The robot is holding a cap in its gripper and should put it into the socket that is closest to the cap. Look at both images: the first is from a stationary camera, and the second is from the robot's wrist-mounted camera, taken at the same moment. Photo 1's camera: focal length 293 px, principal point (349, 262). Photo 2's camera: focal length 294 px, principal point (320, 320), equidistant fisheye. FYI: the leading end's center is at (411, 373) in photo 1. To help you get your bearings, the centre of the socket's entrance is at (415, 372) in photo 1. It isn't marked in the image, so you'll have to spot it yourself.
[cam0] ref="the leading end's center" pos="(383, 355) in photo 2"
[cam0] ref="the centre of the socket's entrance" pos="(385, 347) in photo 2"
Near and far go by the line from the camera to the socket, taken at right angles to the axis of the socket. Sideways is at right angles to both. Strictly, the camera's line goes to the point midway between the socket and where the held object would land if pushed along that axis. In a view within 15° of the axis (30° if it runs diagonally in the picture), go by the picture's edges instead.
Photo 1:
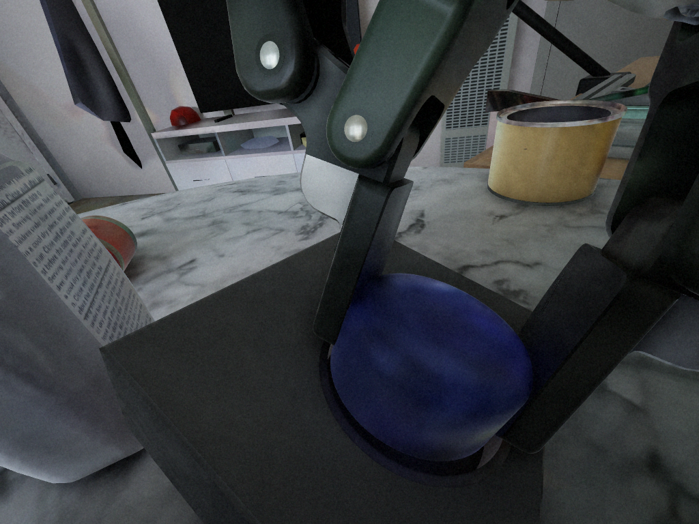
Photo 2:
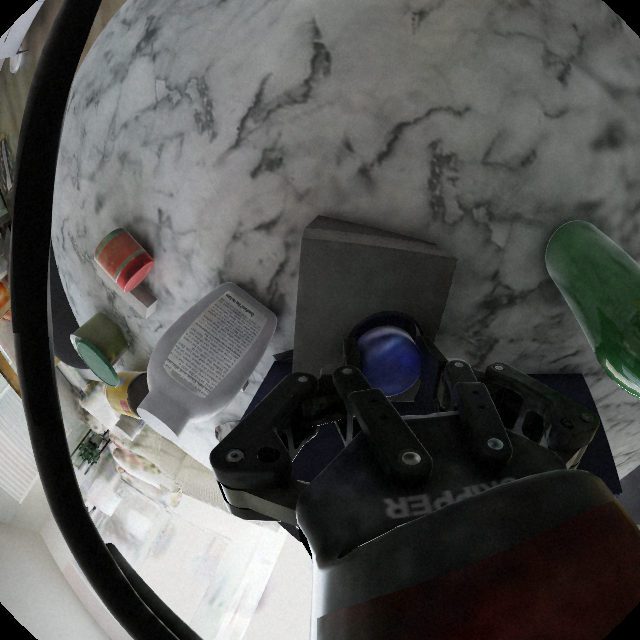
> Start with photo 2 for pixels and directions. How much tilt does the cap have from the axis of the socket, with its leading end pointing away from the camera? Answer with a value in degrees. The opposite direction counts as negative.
5

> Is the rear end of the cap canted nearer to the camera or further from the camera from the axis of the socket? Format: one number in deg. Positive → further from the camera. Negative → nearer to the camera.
-5

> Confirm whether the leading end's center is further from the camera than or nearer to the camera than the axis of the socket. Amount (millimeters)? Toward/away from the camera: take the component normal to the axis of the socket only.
Further, 3 mm

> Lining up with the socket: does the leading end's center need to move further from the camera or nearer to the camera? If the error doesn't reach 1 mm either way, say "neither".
Nearer
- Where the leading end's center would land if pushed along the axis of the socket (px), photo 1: (407, 380)
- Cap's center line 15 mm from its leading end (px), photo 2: (388, 368)
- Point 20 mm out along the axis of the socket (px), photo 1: (449, 314)
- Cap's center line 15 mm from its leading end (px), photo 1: (436, 324)
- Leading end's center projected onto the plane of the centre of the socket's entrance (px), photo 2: (382, 352)
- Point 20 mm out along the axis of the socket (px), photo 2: (392, 367)

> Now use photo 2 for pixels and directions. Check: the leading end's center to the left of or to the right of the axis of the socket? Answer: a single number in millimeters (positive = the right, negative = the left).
-2

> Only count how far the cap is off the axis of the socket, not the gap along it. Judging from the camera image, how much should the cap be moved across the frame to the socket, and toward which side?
2 mm toward the right
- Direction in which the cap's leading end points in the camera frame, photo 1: [-0.25, 0.85, 0.47]

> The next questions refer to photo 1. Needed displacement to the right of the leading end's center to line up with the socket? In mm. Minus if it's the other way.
1

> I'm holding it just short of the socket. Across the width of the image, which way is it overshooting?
To the left.

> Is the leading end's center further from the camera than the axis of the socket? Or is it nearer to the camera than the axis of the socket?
Nearer
